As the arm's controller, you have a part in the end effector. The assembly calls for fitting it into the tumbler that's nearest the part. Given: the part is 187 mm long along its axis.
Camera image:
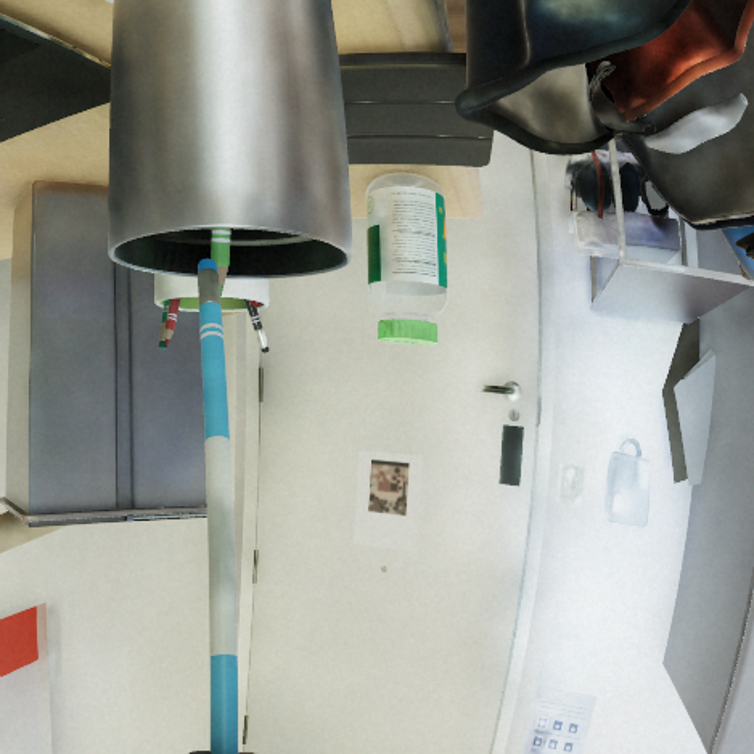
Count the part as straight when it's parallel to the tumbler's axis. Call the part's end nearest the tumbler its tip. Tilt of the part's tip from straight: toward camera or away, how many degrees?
Away, 32°
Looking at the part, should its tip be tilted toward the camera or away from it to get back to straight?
toward
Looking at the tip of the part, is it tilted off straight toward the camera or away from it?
Away
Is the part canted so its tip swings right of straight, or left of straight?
Left
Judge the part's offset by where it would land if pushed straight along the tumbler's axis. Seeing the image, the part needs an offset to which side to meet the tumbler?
The right
